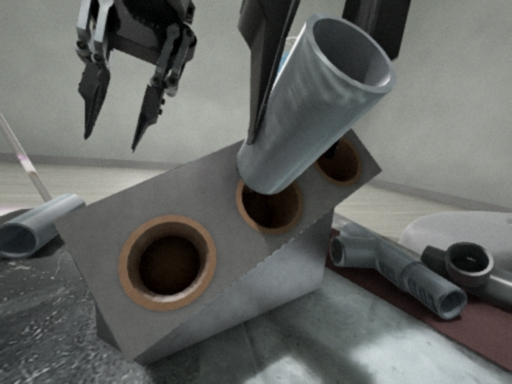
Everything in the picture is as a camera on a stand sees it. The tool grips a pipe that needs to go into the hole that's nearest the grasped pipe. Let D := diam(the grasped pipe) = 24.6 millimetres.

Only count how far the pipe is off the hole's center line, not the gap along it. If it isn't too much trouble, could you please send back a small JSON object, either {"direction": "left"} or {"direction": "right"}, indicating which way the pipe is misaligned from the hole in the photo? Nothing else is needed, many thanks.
{"direction": "left"}
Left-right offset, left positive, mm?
6.7 mm
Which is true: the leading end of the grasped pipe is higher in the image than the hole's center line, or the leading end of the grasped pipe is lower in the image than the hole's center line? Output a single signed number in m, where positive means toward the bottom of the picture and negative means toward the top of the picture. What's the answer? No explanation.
-0.0100
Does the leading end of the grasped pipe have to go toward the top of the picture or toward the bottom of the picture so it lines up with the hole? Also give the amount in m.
0.0100 m down
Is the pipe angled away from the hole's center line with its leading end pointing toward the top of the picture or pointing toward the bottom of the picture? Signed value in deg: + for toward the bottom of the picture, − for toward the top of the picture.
+5
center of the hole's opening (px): (271, 198)
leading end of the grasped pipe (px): (263, 167)
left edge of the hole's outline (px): (241, 195)
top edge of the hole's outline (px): (270, 170)
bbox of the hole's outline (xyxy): [241, 170, 298, 228]
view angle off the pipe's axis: 38 deg
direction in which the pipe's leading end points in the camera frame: [-0.35, 0.40, 0.85]
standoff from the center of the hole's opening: 0.0089 m
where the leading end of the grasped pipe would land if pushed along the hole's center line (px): (257, 175)
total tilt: 5 deg
